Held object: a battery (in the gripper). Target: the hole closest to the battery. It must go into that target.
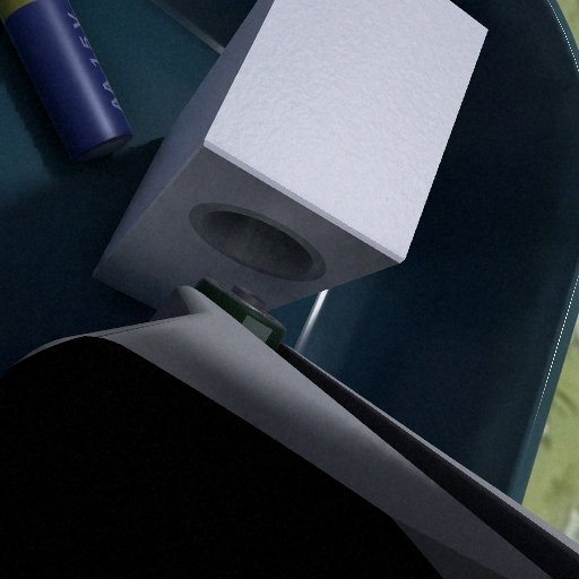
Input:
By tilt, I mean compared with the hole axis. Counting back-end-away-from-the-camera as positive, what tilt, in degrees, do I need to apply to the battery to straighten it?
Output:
-20 degrees
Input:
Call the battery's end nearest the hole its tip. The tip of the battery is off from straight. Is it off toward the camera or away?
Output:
toward
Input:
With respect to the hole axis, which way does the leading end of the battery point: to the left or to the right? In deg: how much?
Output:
right, 9°
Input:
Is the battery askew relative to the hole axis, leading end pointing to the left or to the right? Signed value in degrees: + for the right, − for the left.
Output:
9
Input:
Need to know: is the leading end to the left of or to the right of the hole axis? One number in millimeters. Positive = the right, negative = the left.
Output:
2.0
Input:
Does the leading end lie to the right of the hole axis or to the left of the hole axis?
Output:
right
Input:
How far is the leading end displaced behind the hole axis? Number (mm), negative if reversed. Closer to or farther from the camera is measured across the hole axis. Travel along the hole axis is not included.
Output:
0.4
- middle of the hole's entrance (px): (256, 244)
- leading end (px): (251, 293)
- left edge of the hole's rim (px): (201, 220)
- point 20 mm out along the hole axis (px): (197, 377)
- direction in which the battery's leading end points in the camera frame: [0.54, -0.84, -0.01]
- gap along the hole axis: 6.6 mm
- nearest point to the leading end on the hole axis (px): (238, 286)
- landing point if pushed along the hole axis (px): (269, 251)
